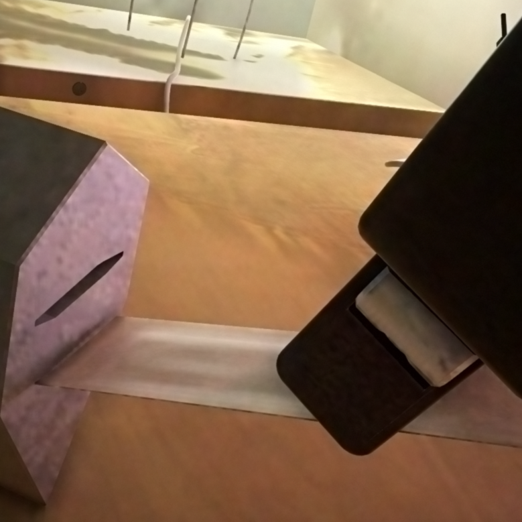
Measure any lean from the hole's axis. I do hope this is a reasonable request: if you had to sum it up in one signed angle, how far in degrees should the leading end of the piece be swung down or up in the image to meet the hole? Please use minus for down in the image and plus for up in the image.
+14°
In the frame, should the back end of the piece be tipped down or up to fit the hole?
down
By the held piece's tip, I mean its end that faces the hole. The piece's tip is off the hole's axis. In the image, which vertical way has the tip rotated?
Down
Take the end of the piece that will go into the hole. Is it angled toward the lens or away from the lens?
Away from the lens
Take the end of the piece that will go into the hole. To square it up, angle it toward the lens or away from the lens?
Toward the lens
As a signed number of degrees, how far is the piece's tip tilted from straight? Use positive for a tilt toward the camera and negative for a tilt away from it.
-12°
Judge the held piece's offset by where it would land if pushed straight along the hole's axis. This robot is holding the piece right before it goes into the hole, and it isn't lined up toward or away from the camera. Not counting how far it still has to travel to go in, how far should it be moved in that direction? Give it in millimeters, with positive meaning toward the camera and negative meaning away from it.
+9.8 mm
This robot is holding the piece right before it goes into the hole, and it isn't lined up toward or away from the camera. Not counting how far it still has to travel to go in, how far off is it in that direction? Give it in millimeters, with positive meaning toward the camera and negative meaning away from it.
-9.8 mm
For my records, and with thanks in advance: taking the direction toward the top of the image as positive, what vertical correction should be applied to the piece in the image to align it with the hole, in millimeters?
+13.1 mm
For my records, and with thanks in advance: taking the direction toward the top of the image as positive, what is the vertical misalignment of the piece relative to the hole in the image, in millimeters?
-13.1 mm
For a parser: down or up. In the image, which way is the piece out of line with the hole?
down
